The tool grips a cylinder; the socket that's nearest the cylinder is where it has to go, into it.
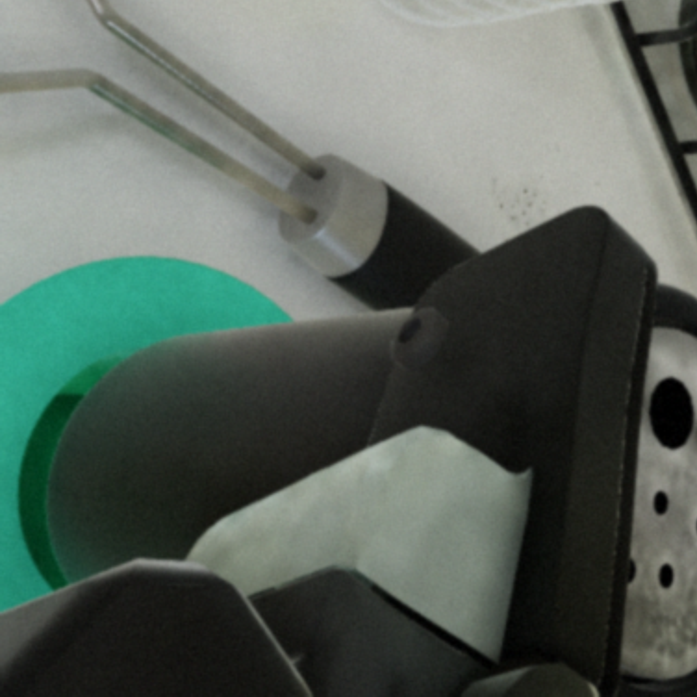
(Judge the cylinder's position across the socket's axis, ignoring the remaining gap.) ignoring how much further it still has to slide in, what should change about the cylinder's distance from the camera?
make it farther
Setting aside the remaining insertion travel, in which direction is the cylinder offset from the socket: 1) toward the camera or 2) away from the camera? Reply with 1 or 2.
1
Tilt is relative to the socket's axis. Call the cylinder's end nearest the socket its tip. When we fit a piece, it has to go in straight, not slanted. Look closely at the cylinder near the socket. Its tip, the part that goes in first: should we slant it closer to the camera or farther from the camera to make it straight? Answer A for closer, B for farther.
A
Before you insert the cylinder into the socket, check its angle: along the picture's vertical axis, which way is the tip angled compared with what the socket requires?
Up
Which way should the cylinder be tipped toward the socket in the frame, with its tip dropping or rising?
dropping
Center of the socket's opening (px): (162, 478)
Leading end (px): (189, 476)
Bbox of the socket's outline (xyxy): [17, 344, 281, 627]
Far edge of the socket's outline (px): (277, 436)
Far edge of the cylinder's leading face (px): (309, 434)
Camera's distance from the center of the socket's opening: 18.5 cm
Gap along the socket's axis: 12.7 mm
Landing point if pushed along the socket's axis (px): (149, 491)
